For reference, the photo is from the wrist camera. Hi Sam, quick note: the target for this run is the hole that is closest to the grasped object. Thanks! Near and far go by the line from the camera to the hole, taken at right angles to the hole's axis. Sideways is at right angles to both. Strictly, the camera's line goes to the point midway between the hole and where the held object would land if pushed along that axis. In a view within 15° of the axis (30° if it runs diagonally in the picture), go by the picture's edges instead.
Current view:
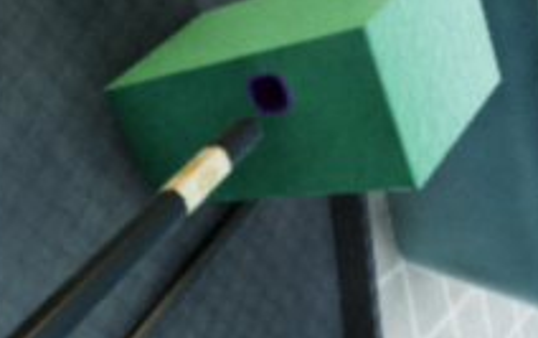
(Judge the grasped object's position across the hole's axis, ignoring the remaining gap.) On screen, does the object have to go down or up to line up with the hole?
Up
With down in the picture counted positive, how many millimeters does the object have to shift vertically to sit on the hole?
-2.8 mm
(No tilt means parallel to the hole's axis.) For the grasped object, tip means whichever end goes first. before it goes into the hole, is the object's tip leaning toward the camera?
no
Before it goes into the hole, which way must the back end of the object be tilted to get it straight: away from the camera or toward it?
The back end must be tilted 6° away from the camera.
